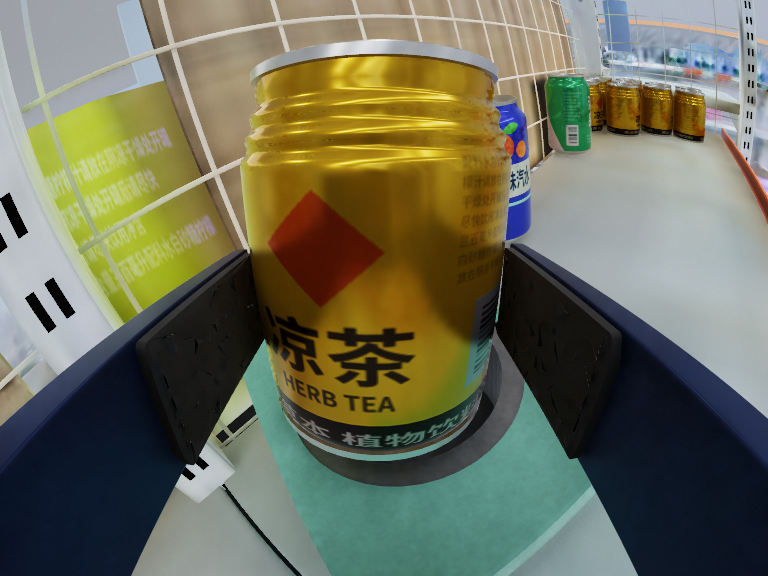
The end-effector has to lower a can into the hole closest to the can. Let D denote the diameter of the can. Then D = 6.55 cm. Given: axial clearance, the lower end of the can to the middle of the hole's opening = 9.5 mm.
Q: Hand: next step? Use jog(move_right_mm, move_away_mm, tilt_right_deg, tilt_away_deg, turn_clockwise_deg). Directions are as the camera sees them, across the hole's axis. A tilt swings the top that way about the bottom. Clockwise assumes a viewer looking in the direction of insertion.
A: jog(8.2, 8.1, -13, -9, 0)
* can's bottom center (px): [380, 382]
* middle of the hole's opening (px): [403, 375]
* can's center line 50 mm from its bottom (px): [376, 229]
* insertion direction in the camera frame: [0.21, 0.80, 0.56]
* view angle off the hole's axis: 41°
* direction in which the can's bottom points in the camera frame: [0.01, 0.91, 0.41]
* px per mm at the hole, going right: 2.8
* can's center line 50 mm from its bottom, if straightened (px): [334, 248]
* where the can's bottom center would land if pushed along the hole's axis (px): [386, 399]
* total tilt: 16°
